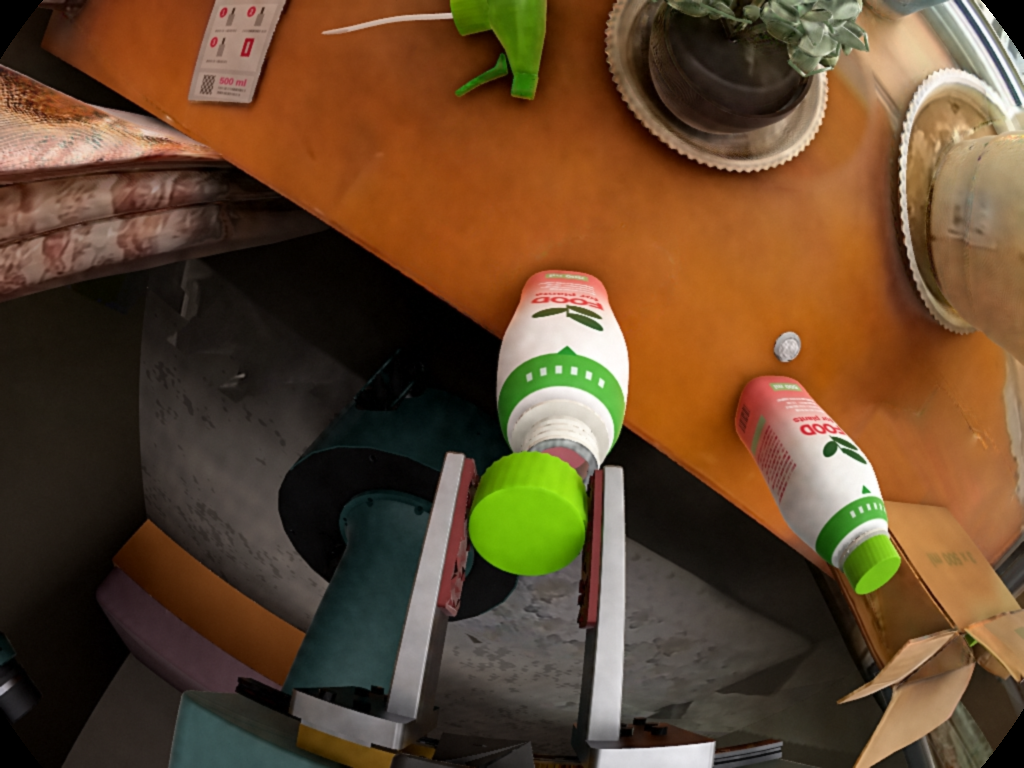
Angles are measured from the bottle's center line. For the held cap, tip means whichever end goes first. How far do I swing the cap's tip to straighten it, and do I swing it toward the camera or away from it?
8°, toward the camera

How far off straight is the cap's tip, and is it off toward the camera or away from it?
8°, away from the camera

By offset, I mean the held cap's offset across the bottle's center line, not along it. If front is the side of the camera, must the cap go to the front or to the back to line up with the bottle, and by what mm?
To the back, 2.4 mm.

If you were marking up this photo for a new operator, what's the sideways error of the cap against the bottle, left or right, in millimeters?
Left, 7.4 mm

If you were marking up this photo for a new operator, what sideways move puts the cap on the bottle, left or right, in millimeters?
Right, 7.4 mm

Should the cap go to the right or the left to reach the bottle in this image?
The right
